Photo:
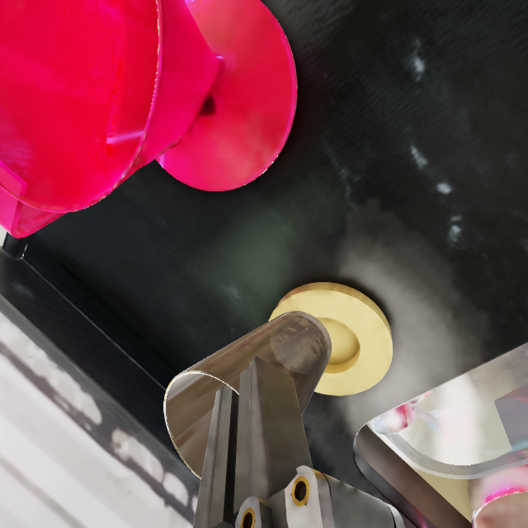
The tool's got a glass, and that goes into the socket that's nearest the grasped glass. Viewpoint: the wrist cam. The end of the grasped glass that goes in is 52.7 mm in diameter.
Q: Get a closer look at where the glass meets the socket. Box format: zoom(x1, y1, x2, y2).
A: zoom(180, 230, 380, 430)
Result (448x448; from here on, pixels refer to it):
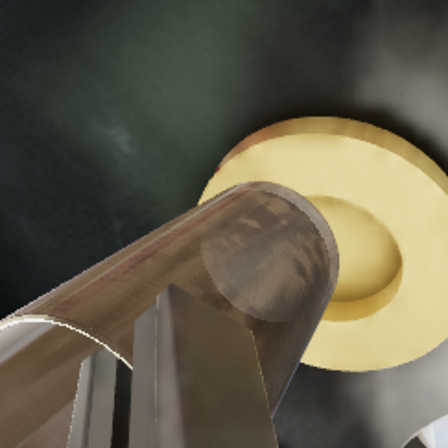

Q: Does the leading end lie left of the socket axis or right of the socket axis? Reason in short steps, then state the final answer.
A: Leading end at [270, 248], socket at [325, 260]
Gap along the axis ≈ 8.6 mm
Pushed straight in, it lands at [275, 234]
Its miss has a component of 55.1 px left
Scale that way ≈ 2.83 px/mm
Offset = 55.1 / 2.83 = 19.5 mm
Final answer: left

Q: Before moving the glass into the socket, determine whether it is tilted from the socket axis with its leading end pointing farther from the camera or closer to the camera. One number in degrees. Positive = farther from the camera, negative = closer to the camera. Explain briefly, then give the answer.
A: Leading end at [270, 248]
30 mm back along its center line: [234, 286]
If it were straight, that would be at [250, 304]
The difference has a component of 8.9 px closer to the camera
At about 2.49 px/mm, that's 8.9 / 2.49 = 3.6 mm
Its back end leans asin(3.6 / 30) = 7° that way, so its leading end points farther from the camera
Final answer: 7

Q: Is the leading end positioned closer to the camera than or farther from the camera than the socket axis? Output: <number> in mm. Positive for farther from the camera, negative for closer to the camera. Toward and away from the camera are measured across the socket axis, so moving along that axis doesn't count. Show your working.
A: Leading end at [270, 248], socket at [325, 260]
Gap along the axis ≈ 8.6 mm
Pushed straight in, it lands at [275, 234]
Its miss has a component of 8.5 px closer to the camera
Scale that way ≈ 2.27 px/mm
Offset = 8.5 / 2.27 = 3.7 mm
Final answer: -3.7

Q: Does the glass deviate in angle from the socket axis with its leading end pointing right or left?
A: right

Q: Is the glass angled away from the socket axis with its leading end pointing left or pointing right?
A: right
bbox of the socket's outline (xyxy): [252, 195, 402, 321]
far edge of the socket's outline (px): [307, 316]
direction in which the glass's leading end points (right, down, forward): [0.48, -0.18, 0.86]
